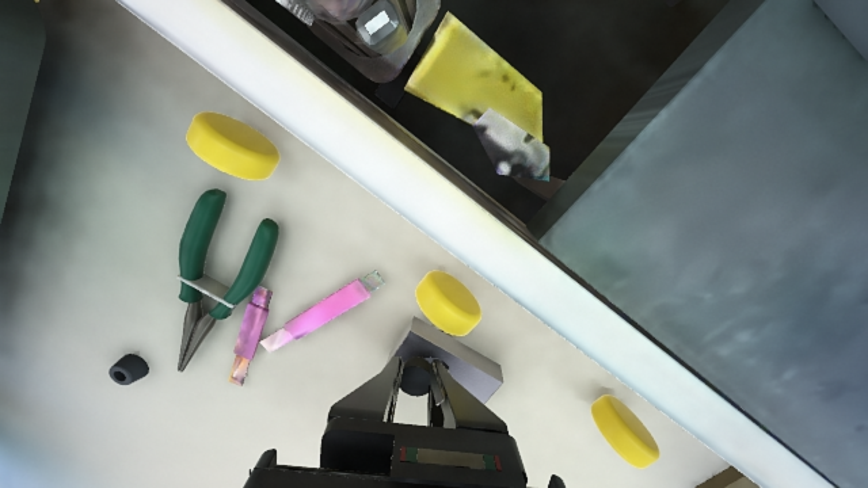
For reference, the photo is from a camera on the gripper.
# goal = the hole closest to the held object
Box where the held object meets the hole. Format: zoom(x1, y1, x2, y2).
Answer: zoom(350, 320, 490, 460)
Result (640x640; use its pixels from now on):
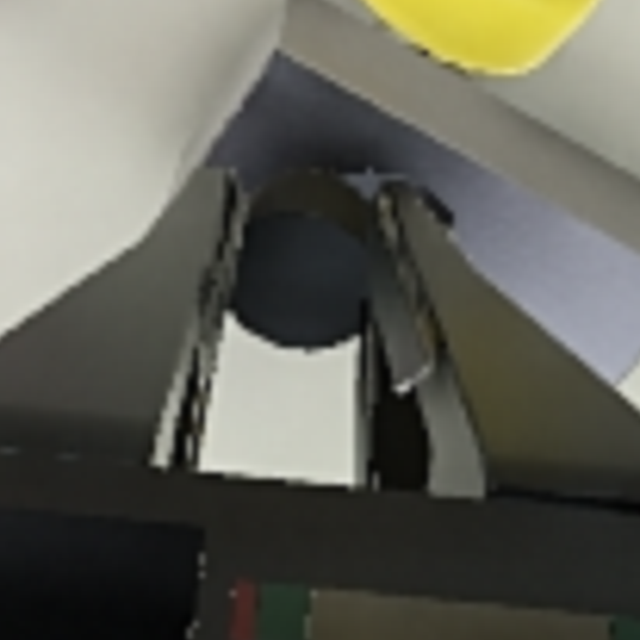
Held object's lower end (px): (312, 220)
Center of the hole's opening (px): (379, 235)
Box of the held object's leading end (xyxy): [246, 165, 378, 275]
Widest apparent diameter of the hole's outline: 153 px
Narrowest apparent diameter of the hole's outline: 125 px
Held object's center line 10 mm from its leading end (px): (300, 273)
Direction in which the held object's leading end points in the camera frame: [0.10, -0.30, 0.95]
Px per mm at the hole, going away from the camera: 5.8
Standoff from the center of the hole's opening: 0.3 cm
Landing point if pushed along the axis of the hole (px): (314, 207)
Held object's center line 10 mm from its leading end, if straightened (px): (301, 273)

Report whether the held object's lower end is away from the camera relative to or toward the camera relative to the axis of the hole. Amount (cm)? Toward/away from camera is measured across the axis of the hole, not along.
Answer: 0.3 cm toward

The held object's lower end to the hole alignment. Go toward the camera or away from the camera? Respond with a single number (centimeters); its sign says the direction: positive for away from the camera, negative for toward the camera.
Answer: 0.3

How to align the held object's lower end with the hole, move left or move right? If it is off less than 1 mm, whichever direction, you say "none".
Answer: Right
